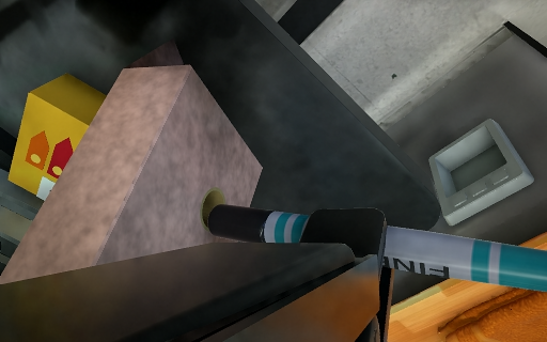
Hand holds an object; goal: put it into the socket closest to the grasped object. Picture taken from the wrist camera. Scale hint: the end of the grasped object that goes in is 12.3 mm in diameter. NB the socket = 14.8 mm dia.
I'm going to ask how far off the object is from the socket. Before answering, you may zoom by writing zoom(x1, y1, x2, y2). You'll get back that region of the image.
zoom(170, 120, 350, 300)
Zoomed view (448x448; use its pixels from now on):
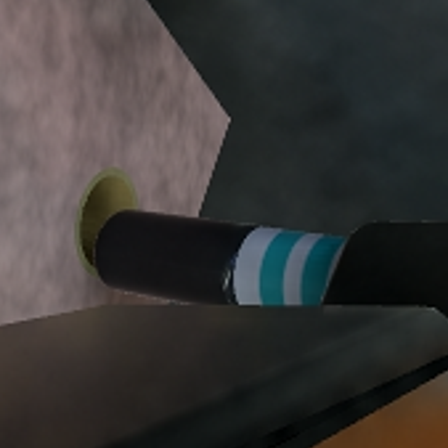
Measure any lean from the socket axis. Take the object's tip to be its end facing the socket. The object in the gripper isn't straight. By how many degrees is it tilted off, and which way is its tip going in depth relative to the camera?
9°, tip away from the camera
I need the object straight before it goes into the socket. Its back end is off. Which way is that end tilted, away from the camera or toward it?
Toward the camera.
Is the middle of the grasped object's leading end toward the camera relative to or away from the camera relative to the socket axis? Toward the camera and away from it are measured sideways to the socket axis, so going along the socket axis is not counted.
Toward
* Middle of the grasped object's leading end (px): [116, 248]
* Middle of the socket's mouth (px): [108, 222]
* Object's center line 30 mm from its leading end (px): [284, 274]
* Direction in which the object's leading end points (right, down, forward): [-0.83, -0.04, 0.56]
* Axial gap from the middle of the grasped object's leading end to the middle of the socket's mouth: 5.1 mm
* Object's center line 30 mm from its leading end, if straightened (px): [299, 276]
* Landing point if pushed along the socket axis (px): [88, 244]
